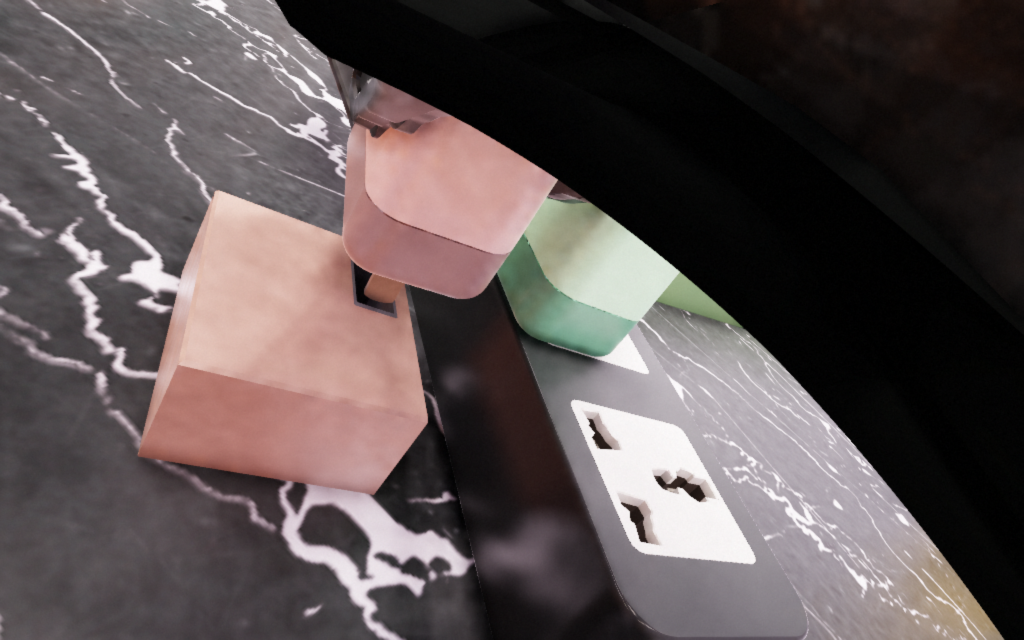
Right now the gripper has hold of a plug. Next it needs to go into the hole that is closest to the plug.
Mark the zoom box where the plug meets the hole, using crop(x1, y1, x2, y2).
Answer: crop(240, 90, 520, 370)
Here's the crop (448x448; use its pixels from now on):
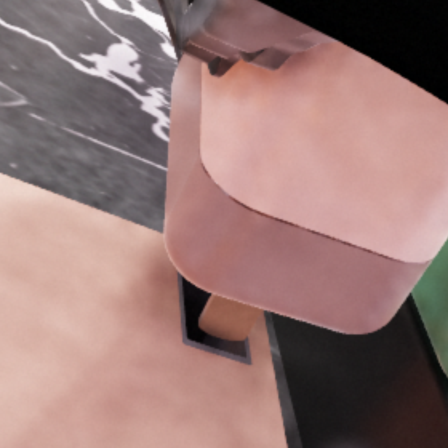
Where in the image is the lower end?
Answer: [219, 300]
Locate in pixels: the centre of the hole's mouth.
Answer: [212, 309]
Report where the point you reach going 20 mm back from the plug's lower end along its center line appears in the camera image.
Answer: [282, 184]
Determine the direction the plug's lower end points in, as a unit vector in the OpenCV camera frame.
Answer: [-0.50, 0.65, 0.57]
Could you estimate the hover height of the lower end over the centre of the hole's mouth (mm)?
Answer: 1.6
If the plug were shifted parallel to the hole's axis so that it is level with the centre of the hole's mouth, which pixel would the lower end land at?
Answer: [213, 310]
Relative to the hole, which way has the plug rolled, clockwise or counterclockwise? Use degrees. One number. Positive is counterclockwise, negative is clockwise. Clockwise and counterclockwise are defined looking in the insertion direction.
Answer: -2
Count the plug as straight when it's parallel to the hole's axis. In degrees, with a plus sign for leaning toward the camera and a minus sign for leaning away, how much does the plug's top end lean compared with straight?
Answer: +7°
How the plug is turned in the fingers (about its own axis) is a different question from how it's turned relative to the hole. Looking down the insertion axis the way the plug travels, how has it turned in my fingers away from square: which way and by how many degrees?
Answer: Clockwise, 3 degrees
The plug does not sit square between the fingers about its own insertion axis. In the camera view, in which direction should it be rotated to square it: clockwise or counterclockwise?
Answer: Counterclockwise
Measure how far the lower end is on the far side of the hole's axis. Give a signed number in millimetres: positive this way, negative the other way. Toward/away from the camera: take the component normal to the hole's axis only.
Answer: 0.0
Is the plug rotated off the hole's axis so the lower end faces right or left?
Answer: right
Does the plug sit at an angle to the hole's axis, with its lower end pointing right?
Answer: yes
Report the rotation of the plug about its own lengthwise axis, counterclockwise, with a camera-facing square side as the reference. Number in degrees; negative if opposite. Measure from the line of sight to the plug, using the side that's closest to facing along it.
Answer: +18
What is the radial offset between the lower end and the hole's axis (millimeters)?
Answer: 0.1
